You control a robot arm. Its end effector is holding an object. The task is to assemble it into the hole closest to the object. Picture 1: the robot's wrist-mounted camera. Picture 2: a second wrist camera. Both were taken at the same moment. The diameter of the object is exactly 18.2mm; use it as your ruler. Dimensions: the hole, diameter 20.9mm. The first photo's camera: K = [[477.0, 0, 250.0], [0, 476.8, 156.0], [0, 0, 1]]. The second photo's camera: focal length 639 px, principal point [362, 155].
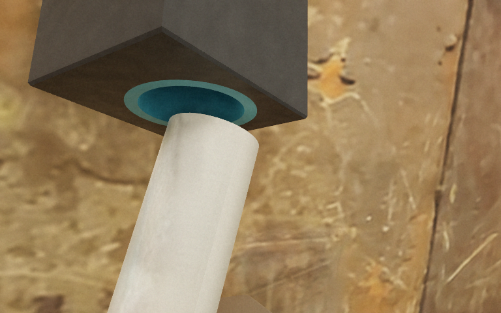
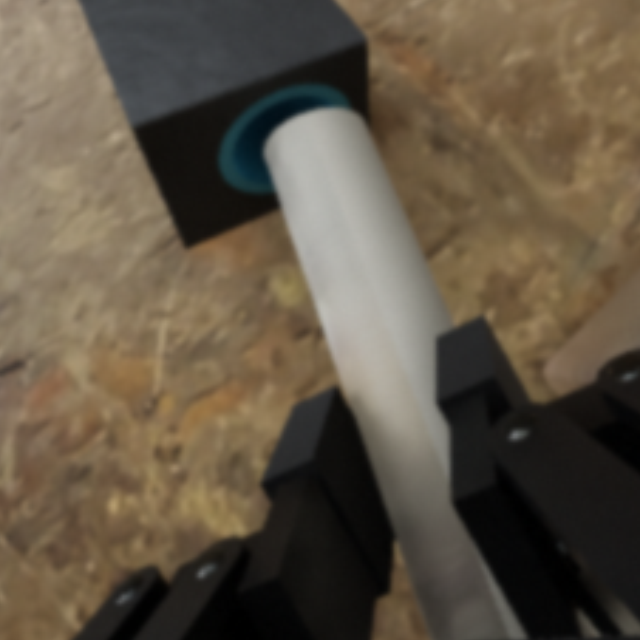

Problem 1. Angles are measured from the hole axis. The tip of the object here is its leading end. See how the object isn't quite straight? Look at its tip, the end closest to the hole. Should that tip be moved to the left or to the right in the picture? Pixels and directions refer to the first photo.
Left
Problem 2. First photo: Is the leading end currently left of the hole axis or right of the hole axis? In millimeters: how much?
4.8 mm right
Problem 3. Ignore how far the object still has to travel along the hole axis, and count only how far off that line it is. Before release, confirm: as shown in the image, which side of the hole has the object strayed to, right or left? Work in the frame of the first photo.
Right
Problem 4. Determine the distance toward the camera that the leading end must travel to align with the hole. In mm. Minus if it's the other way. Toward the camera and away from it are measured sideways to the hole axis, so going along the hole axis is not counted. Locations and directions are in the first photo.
0.1
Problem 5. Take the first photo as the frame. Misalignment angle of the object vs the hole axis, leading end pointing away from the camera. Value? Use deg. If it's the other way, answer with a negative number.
0
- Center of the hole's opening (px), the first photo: [191, 108]
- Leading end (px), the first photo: [214, 133]
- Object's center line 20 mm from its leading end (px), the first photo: [185, 232]
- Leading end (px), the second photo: [315, 139]
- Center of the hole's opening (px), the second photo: [288, 141]
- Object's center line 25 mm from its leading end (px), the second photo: [364, 267]
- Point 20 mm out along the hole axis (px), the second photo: [338, 221]
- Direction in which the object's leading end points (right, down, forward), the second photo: [-0.34, -0.80, 0.49]
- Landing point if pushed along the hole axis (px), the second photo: [303, 122]
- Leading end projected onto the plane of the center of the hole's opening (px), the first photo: [215, 110]
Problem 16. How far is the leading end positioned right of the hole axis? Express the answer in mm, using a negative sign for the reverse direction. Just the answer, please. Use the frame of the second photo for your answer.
4.1
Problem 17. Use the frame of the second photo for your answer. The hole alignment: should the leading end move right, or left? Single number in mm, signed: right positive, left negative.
-4.1
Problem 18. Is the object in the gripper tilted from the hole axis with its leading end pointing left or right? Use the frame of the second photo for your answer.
Right
